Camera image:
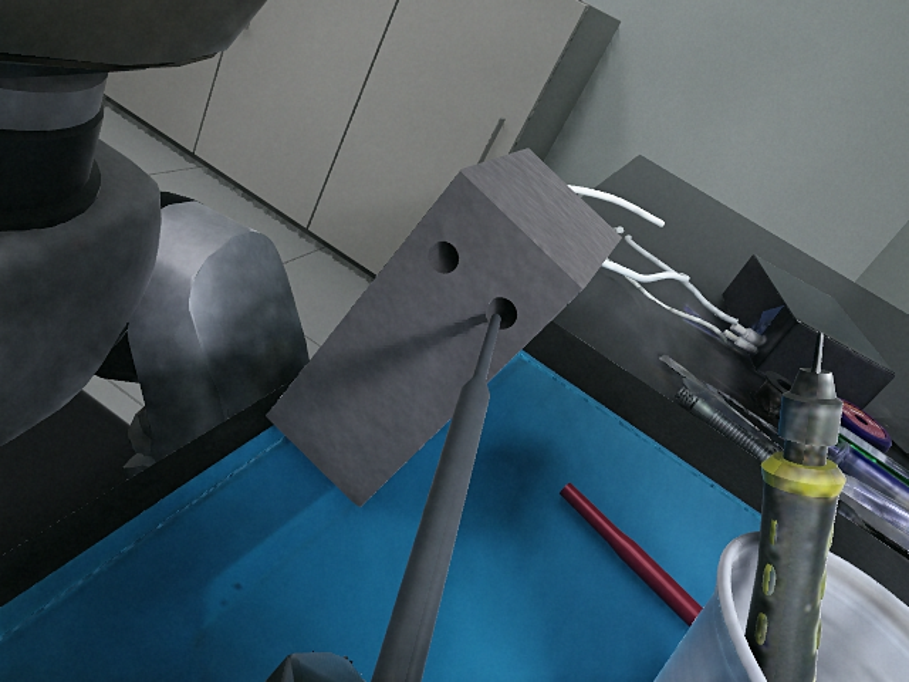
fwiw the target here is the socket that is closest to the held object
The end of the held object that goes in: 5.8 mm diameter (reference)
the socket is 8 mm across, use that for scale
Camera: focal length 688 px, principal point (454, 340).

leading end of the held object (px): (495, 318)
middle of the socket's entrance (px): (501, 313)
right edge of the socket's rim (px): (517, 315)
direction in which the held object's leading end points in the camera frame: [0.17, -0.47, 0.86]
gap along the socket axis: 4.0 mm
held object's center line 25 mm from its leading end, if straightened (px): (457, 355)
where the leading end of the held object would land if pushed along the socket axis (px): (501, 313)
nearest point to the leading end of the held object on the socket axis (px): (495, 318)
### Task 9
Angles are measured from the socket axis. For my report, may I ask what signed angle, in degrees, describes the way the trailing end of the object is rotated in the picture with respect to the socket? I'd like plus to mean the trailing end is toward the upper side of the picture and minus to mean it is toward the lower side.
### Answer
-8.0°
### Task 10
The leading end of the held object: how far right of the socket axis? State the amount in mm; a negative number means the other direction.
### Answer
0.0
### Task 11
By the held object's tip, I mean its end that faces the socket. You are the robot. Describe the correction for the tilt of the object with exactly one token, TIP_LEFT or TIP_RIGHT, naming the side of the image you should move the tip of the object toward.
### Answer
TIP_RIGHT
